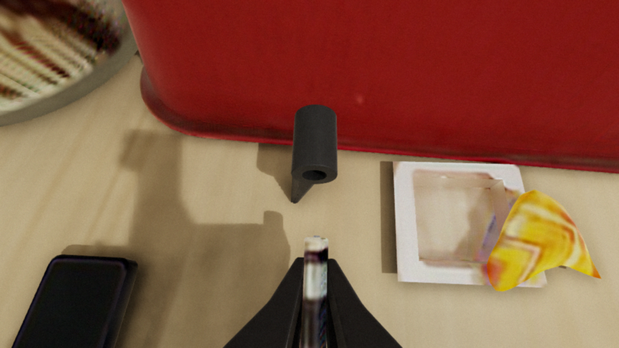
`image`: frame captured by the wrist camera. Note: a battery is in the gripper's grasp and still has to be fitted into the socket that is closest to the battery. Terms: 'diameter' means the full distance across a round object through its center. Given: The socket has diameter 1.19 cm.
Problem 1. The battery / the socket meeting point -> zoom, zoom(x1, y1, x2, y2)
zoom(170, 88, 430, 348)
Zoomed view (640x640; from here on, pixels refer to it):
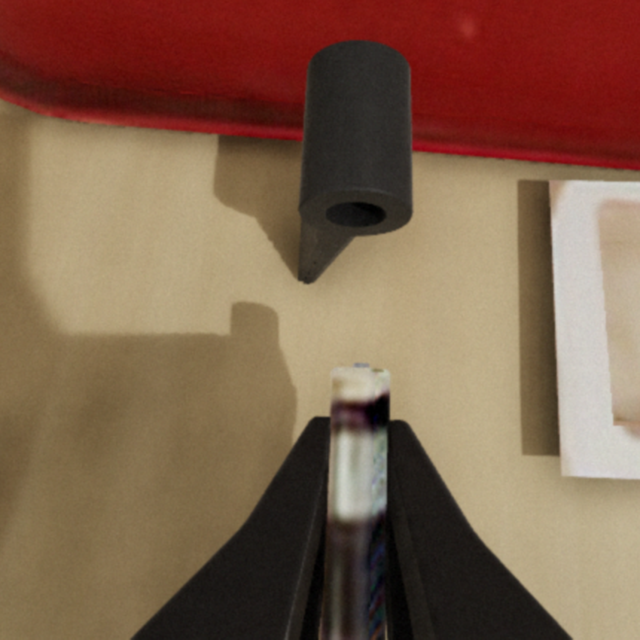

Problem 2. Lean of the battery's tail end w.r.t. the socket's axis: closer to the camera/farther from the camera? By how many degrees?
farther, 7.7°

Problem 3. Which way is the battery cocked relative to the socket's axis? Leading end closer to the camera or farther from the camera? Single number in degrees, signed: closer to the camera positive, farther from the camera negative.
7.7
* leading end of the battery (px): [361, 363]
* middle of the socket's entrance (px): [355, 215]
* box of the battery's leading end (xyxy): [331, 361, 390, 365]
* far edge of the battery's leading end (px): [360, 364]
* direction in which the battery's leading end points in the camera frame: [0.04, -0.96, 0.29]
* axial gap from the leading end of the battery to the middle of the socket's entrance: 2.8 cm
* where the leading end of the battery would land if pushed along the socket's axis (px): [363, 214]
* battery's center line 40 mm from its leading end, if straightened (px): [356, 634]
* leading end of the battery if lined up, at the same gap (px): [352, 363]
